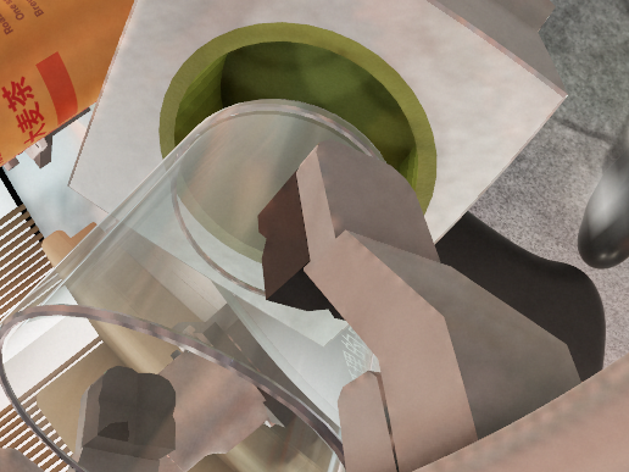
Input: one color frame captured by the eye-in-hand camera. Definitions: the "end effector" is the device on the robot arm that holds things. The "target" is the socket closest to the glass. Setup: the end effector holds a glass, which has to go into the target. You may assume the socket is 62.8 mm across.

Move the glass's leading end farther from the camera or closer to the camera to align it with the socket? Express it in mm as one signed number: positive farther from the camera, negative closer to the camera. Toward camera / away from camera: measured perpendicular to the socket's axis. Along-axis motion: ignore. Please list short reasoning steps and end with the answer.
Leading end at (285,202), socket at (290,162)
Gap along the axis ≈ 9.0 mm
Pushed straight in, it lands at (294,182)
Its miss has a component of 15.7 px farther from the camera
Scale that way ≈ 3.29 px/mm
Offset = 15.7 / 3.29 = 4.8 mm
=> -4.8
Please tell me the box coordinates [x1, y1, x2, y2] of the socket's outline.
[174, 42, 418, 261]
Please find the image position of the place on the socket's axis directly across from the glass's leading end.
(281,182)
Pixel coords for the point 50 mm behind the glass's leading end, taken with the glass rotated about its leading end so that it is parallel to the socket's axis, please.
(208,360)
